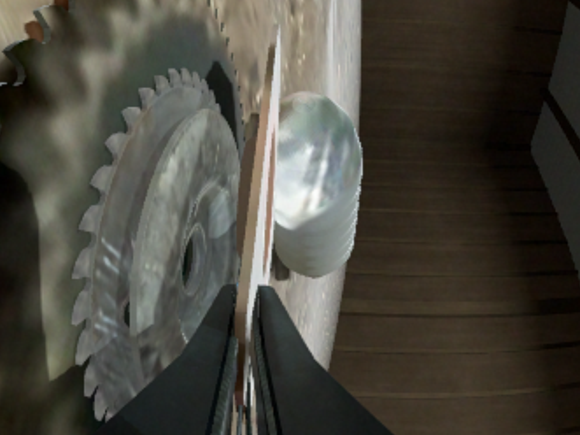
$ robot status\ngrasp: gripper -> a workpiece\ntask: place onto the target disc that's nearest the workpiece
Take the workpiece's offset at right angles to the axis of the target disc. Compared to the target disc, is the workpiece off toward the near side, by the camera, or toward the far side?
Toward the far side, 13.4 mm.

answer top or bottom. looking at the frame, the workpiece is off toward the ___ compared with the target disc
top

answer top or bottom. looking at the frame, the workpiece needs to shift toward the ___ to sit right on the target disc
bottom

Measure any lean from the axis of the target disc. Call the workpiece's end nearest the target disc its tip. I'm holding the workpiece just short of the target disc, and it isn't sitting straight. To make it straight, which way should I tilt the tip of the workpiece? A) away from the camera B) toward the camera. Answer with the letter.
A

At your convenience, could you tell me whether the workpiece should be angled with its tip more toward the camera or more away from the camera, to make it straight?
Away

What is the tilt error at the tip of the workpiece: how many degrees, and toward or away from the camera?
7° toward the camera
